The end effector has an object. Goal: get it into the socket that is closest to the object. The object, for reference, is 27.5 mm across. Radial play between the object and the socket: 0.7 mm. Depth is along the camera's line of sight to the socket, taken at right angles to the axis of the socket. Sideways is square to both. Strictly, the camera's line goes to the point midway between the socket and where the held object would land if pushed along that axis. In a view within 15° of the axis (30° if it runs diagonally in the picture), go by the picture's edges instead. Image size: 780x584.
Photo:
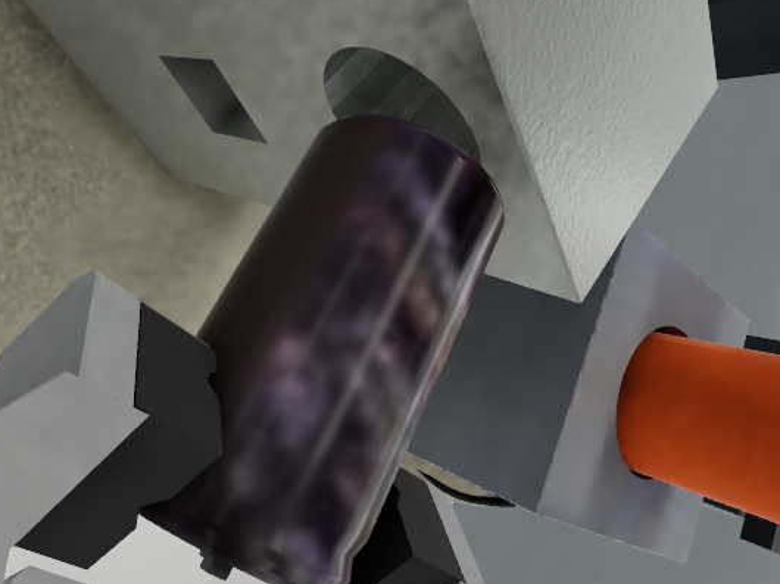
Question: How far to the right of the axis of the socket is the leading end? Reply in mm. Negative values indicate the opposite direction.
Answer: 6.1
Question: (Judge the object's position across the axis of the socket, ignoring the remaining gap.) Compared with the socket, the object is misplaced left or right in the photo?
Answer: Right
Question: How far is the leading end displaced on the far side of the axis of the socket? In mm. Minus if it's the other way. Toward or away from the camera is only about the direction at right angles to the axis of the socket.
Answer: -8.6
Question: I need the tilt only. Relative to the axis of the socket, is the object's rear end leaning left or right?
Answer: right
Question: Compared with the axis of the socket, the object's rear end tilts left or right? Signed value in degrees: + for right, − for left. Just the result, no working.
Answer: 11
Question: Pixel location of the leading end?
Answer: (412,176)
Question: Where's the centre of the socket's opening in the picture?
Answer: (398,127)
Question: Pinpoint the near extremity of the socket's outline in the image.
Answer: (433,82)
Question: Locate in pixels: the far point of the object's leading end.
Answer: (381,207)
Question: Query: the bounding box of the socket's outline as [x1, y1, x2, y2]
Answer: [323, 46, 480, 196]
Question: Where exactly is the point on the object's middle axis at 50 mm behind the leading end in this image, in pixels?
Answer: (221,548)
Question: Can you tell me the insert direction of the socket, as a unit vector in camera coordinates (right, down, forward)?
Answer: [0.59, -0.70, 0.40]
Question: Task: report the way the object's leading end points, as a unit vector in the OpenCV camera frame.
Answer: [0.42, -0.82, 0.39]
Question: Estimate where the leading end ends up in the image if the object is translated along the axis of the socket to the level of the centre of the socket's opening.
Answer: (450,130)
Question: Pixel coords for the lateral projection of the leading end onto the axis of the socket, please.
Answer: (361,169)
